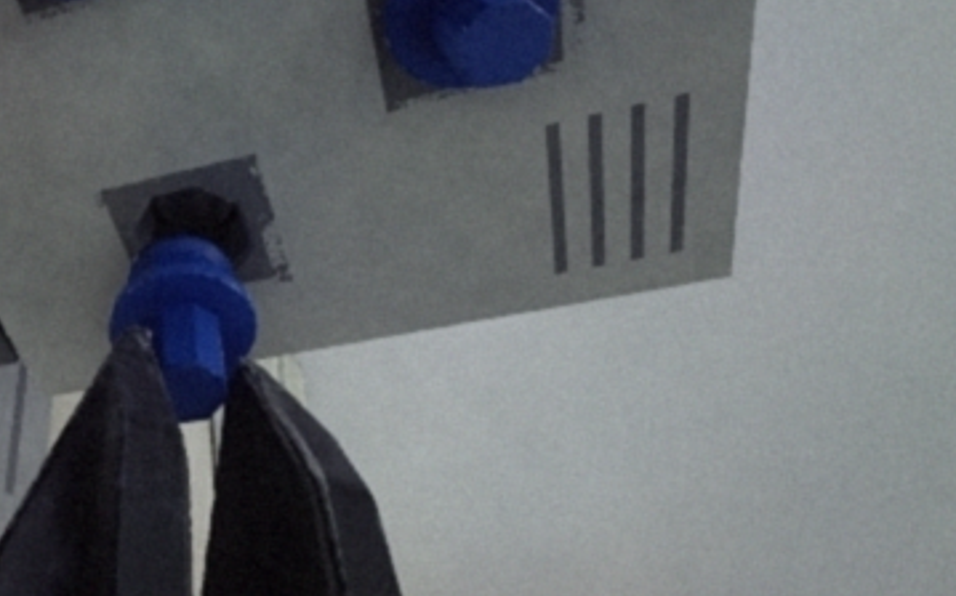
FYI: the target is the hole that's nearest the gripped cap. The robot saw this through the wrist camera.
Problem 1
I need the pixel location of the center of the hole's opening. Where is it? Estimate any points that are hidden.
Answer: (190, 237)

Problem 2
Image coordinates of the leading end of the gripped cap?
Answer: (179, 272)

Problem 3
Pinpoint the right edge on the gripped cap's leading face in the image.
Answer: (228, 273)

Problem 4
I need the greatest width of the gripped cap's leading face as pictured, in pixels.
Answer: 98 px

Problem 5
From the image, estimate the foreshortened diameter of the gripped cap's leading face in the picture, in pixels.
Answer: 80 px

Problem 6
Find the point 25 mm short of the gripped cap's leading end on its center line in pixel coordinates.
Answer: (185, 378)

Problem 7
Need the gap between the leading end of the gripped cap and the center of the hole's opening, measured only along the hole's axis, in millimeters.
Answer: 2 mm

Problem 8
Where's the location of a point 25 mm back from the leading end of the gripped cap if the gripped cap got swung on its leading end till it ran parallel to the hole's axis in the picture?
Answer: (169, 386)

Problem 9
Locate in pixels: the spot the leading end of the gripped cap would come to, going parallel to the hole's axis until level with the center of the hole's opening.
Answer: (180, 263)

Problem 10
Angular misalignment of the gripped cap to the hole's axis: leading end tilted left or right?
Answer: left

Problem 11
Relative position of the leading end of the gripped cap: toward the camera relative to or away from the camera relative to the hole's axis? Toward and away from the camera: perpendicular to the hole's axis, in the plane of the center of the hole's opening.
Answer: away

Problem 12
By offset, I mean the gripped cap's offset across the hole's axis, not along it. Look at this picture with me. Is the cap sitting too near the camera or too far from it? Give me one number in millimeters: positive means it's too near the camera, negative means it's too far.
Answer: -6 mm

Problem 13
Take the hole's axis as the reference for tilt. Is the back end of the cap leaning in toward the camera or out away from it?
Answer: toward

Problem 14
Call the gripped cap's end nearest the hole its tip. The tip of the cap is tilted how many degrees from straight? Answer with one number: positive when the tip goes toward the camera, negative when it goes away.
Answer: -4°
